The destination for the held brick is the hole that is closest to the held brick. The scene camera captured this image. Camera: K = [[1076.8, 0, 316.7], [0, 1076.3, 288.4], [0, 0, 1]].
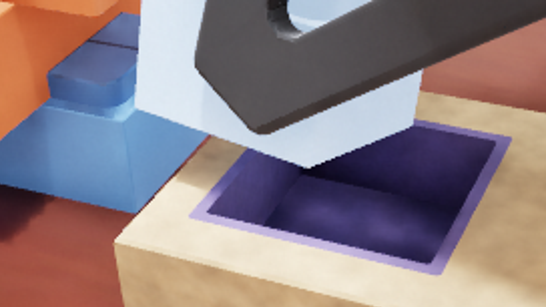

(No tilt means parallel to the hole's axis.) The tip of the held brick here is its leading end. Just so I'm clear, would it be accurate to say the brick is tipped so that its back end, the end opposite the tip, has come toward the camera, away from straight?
No
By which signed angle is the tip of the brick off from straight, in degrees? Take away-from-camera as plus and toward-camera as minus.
-13°
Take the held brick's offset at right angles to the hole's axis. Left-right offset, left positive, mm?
12.1 mm
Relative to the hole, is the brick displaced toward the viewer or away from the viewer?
Away from the viewer
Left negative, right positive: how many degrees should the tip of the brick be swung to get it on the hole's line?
9°
